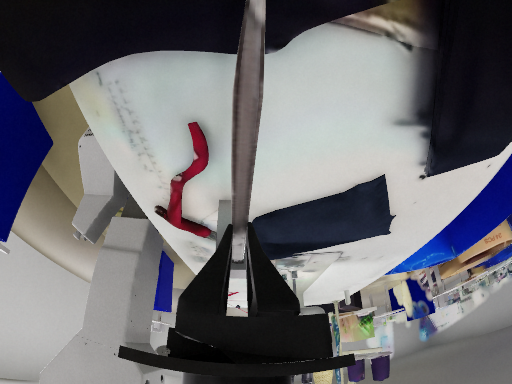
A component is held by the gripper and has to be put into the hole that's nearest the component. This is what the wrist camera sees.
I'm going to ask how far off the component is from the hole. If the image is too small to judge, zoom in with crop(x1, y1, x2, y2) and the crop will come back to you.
crop(190, 220, 290, 320)
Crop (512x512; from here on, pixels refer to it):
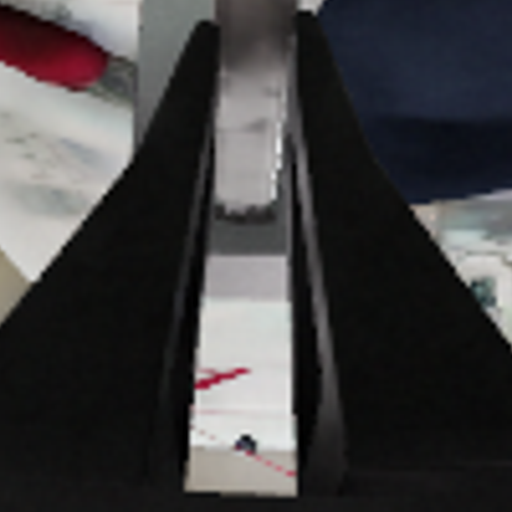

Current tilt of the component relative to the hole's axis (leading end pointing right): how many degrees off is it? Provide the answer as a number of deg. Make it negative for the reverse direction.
-1

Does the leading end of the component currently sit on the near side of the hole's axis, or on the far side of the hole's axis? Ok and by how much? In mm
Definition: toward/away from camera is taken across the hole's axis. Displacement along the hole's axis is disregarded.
2.2 mm to the near side

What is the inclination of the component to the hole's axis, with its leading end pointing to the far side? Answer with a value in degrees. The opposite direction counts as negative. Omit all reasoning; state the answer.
1

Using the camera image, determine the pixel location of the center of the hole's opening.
(245, 214)

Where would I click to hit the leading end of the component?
(245, 199)

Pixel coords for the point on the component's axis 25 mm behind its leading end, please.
(248, 154)

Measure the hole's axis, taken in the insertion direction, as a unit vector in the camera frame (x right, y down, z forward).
[-0.07, 0.61, 0.79]

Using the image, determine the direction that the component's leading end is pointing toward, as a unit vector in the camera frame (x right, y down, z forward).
[-0.09, 0.59, 0.80]

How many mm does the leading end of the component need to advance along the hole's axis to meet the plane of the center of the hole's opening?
Can't tell exactly at this size: about 8 to 34 mm. A closer look would settle it.

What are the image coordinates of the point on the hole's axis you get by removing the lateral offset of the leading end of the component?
(244, 189)

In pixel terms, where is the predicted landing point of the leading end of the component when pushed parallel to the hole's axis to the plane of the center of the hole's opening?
(245, 224)

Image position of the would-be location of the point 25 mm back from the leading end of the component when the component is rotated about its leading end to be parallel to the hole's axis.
(245, 151)
